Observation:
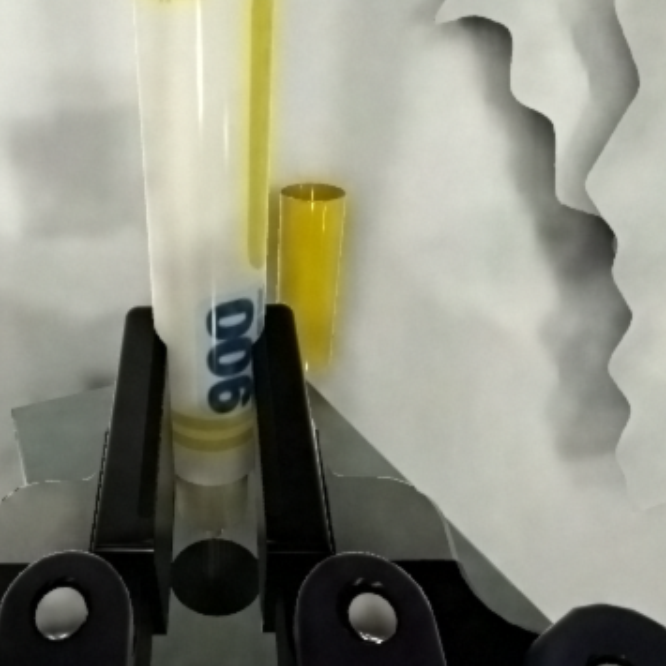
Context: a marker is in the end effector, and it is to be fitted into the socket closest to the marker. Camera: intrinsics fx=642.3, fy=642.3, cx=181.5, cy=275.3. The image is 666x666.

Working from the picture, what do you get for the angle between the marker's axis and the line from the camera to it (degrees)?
39 degrees

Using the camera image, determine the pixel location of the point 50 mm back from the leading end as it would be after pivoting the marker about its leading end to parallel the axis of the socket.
x=206, y=261

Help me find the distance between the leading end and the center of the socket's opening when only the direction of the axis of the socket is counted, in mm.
6.9 mm

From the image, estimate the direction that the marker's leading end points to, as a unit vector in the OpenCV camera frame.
[0.04, 0.88, 0.48]

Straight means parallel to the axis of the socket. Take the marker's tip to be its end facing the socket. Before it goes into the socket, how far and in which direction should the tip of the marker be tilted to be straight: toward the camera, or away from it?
5° toward the camera

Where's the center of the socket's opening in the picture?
x=216, y=574

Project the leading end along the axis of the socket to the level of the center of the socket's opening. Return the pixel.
x=213, y=564

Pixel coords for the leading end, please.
x=212, y=534

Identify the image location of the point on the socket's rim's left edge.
x=169, y=575

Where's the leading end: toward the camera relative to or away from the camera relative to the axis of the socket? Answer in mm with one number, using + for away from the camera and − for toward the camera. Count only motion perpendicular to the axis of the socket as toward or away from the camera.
2.2

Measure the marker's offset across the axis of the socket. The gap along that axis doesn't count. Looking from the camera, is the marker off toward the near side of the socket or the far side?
Far side

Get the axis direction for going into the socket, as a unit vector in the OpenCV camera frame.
[0.04, 0.91, 0.41]
